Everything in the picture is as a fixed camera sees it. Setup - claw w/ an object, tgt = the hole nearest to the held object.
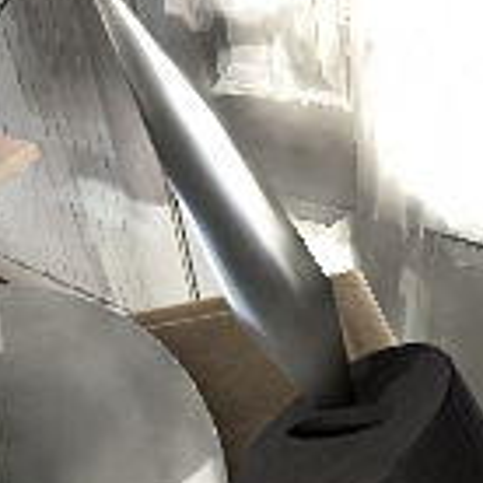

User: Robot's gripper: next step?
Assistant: Swing the object's back end 7° left and 4° towards the camera, pivoting on its leading end. Move the object 1.3 mm left and 1.0 mm towards the camera. Then guide it straight in.

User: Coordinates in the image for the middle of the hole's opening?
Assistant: (336, 424)

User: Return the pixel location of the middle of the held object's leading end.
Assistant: (336, 407)

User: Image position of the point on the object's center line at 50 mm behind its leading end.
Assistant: (145, 65)

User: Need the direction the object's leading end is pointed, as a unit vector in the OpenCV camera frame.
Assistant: [0.49, 0.87, 0.06]

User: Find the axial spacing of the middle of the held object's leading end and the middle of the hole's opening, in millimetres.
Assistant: 1.4 mm

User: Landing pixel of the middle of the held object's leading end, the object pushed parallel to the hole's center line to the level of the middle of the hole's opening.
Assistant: (342, 415)

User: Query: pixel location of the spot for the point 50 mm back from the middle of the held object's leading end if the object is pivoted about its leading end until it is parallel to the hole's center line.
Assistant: (101, 83)
